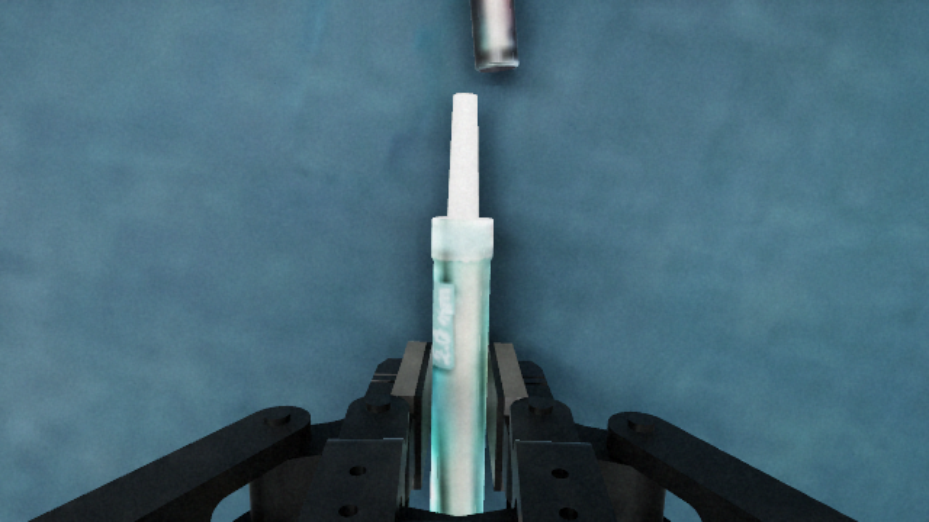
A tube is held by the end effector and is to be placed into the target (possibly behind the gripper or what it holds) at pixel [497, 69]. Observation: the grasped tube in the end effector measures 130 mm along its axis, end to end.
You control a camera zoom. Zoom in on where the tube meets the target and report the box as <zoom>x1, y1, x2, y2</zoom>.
<zoom>370, 40, 540, 210</zoom>
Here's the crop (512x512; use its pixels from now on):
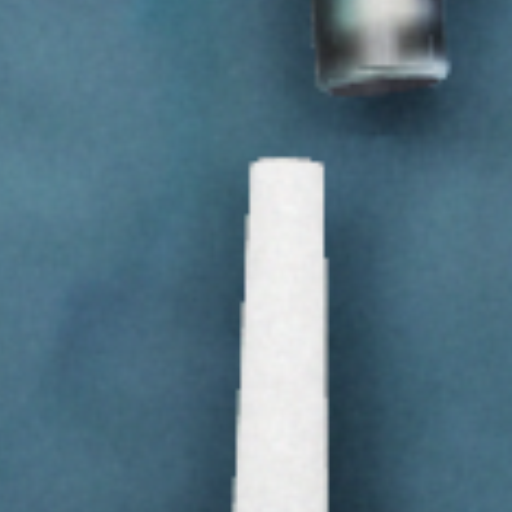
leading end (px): (287, 165)
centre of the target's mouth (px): (382, 86)
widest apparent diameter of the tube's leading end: 73 px
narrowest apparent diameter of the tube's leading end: 11 px
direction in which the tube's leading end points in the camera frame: [0.02, -0.99, -0.14]
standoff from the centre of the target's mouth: 5.8 mm
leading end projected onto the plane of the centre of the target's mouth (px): (281, 91)
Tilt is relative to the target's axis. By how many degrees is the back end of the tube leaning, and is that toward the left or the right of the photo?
6°, toward the left.
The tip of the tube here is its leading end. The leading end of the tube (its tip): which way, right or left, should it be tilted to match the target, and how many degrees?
Left, 6°
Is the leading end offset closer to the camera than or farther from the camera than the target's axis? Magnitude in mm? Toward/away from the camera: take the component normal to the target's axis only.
Hard to tell from this view: probably between 7.0 mm closer and 5.0 mm farther. A closer look or another angle would help.
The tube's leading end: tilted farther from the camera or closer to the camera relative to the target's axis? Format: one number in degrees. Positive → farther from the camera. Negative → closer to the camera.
4
